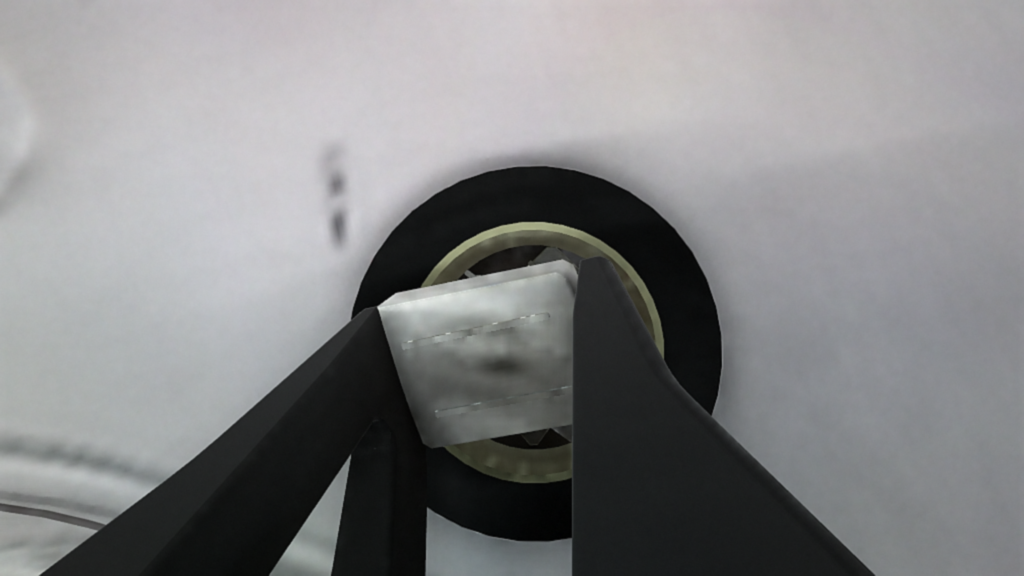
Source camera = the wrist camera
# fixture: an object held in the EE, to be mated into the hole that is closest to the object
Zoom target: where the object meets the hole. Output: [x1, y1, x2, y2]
[230, 116, 690, 576]
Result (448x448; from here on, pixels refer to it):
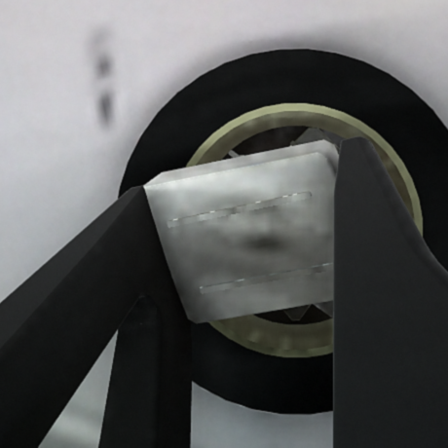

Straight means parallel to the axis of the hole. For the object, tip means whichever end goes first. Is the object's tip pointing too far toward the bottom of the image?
No

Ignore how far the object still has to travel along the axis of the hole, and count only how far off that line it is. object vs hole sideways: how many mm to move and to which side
3 mm, right

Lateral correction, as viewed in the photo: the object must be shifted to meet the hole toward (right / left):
Right

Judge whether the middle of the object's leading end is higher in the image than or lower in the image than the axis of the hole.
higher

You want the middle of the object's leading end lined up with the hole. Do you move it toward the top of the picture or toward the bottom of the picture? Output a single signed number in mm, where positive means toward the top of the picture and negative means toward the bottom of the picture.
-2

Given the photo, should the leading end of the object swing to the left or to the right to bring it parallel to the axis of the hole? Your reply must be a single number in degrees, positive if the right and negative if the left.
-8

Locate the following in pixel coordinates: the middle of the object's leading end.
[270, 219]

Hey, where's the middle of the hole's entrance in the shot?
[295, 229]

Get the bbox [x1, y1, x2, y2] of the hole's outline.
[177, 110, 414, 349]

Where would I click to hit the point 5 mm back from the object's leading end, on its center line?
[264, 231]

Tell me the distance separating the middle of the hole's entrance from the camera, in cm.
10.3 cm

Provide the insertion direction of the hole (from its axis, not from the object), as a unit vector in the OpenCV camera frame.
[0.04, 0.05, 1.00]

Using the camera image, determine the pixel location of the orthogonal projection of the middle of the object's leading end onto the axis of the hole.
[294, 231]

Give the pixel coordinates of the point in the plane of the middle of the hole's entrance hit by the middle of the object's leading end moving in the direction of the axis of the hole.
[273, 217]

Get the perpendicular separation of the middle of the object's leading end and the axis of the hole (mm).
4 mm
